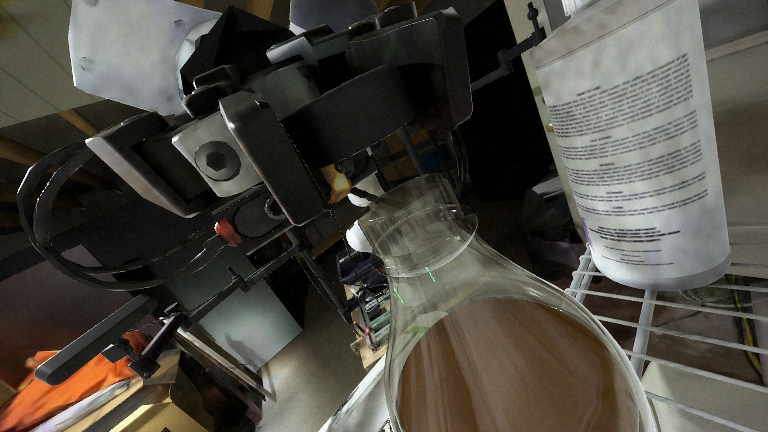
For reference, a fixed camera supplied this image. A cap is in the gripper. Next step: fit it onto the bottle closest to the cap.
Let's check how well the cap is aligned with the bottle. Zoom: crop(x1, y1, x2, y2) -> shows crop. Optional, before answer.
crop(250, 80, 470, 300)
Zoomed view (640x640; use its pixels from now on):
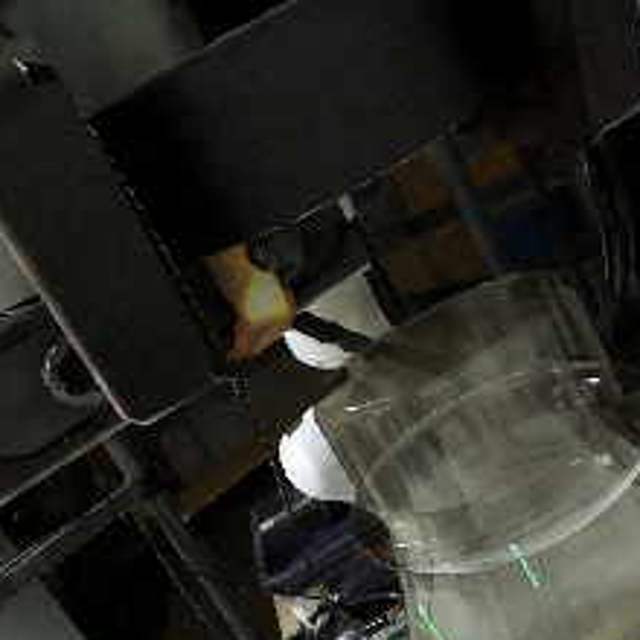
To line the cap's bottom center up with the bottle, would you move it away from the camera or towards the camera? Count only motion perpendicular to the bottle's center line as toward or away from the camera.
Towards
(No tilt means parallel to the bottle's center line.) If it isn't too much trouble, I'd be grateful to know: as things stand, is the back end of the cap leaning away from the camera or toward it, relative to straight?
Toward
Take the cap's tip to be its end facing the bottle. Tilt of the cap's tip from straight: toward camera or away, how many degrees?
Away, 8°
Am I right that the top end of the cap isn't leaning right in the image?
No
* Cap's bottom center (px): [315, 177]
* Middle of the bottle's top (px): [432, 334]
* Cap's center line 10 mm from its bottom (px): [256, 59]
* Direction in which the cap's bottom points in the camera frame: [0.42, 0.81, 0.42]
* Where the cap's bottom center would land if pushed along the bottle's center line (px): [401, 338]
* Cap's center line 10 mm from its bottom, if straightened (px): [253, 63]
